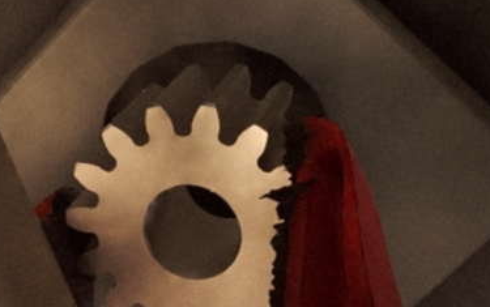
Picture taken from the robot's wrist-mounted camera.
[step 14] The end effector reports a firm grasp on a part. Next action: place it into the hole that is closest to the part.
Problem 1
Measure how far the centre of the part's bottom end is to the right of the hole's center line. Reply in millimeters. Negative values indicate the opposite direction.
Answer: 2.0

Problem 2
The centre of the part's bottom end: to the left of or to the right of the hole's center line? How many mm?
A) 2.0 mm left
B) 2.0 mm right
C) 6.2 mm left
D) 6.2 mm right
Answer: B

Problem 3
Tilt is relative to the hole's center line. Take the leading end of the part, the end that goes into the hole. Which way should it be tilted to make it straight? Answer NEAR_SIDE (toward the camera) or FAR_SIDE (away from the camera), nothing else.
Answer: NEAR_SIDE

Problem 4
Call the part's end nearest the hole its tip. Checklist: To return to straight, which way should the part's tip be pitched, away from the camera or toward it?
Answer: The tip should be pitched 3° toward the camera.

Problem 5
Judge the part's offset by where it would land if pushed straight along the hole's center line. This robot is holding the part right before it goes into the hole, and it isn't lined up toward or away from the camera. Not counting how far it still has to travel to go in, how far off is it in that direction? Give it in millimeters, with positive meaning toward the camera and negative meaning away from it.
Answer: -1.0 mm

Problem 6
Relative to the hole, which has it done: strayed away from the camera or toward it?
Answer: away

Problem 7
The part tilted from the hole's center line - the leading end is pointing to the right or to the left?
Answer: right

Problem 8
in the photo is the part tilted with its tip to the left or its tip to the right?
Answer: right

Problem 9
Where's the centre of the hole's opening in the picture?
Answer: (214, 154)

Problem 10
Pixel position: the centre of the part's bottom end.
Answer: (225, 177)

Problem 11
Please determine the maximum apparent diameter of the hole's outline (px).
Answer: 236

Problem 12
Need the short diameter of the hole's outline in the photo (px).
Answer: 218

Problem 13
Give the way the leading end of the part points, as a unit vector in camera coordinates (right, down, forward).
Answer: [0.26, -0.21, 0.94]

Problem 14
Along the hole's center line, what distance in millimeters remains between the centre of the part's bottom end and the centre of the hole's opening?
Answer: 8.2 mm

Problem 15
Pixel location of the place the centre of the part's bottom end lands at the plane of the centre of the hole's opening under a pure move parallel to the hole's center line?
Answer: (225, 159)

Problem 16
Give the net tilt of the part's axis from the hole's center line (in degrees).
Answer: 13
